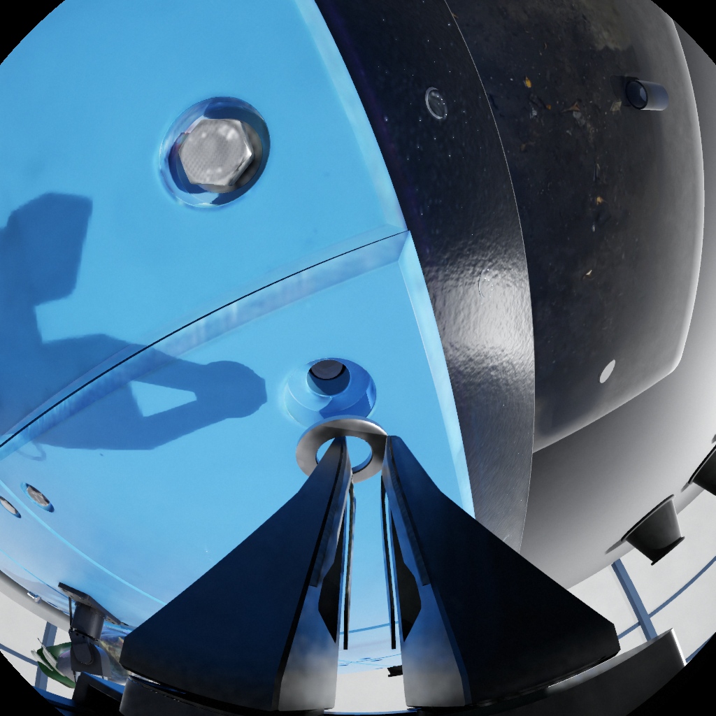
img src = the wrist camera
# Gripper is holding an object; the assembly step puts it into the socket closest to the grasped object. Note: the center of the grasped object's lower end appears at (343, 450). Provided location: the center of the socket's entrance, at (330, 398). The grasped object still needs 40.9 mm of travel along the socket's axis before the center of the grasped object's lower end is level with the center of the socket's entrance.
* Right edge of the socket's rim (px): (376, 393)
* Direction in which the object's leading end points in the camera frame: [-0.13, -0.48, 0.87]
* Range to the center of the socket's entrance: 13.9 cm
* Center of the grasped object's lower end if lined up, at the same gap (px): (337, 470)
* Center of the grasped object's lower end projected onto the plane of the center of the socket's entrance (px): (334, 379)

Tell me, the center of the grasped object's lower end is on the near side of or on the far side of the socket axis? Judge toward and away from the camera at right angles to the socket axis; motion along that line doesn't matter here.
Near side

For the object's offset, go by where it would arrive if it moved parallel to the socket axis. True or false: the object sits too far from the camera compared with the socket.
False
